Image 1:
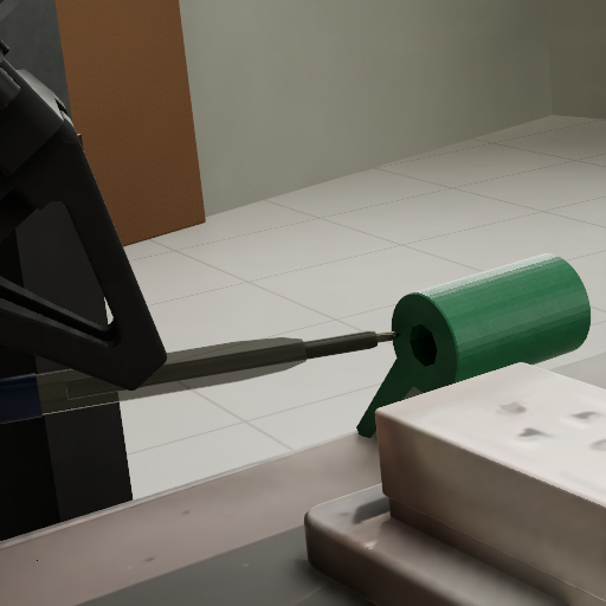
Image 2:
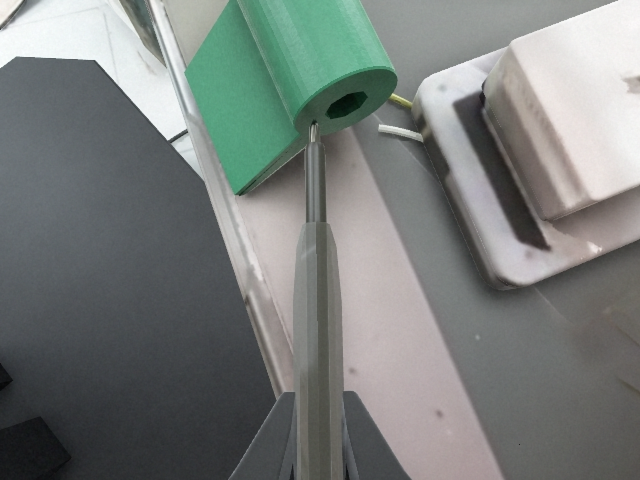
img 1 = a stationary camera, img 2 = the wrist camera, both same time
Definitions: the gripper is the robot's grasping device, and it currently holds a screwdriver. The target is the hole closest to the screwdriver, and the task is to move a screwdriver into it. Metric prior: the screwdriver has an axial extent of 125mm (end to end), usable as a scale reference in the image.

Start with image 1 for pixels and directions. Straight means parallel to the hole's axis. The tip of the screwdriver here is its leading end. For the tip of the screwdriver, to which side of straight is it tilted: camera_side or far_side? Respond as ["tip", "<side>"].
["tip", "camera_side"]
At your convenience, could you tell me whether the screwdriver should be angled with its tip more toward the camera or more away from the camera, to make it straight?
Away
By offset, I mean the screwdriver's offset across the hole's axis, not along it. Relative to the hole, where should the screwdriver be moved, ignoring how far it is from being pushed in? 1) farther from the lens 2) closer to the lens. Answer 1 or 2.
2
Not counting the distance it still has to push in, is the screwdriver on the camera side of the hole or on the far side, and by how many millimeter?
On the far side, 9 mm.
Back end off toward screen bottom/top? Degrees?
Toward screen top, 7.9°
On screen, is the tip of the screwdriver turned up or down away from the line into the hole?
down
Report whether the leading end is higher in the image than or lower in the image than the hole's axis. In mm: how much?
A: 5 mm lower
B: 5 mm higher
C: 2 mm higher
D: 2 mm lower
B
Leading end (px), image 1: (401, 334)
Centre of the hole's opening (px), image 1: (423, 345)
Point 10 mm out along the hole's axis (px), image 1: (396, 354)
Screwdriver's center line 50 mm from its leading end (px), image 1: (236, 361)
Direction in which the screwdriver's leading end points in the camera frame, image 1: [0.97, -0.16, 0.17]
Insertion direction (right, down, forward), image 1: [0.82, -0.24, 0.51]
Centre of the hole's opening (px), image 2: (346, 105)
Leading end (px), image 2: (314, 117)
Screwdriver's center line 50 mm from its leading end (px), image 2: (317, 301)
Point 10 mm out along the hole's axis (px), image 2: (361, 136)
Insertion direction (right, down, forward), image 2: [-0.40, -0.90, 0.16]
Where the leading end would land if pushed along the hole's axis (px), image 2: (313, 116)
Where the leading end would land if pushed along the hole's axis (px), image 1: (402, 333)
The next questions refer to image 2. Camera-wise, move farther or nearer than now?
Farther
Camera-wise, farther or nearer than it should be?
Nearer
